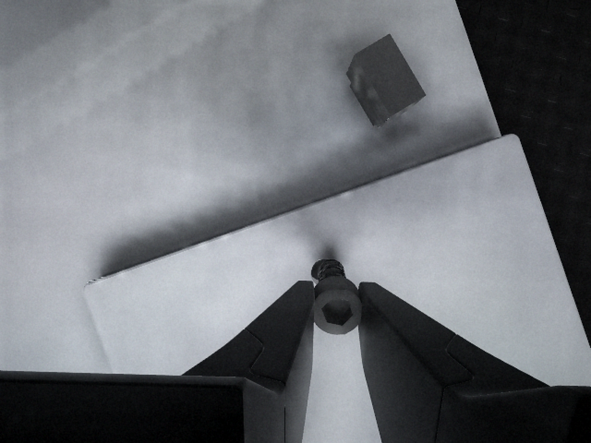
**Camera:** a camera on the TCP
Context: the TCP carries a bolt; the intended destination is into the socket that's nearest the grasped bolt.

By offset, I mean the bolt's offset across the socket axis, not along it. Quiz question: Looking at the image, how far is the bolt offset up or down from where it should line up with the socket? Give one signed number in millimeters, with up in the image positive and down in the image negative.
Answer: +1.1 mm
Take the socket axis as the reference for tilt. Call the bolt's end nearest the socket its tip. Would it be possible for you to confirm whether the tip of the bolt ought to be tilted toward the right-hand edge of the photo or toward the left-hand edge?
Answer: It ought to be tilted toward the left-hand edge.
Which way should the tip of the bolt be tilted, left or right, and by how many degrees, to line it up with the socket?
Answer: Left, 3.4 degrees
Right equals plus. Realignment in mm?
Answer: -1.3 mm
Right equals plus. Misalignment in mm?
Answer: 1.3 mm
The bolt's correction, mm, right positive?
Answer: -1.3 mm
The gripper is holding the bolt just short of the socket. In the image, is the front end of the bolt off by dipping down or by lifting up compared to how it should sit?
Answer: up
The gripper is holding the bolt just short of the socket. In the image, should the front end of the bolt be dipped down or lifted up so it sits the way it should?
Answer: down
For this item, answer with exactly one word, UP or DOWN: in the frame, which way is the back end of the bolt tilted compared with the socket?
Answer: DOWN
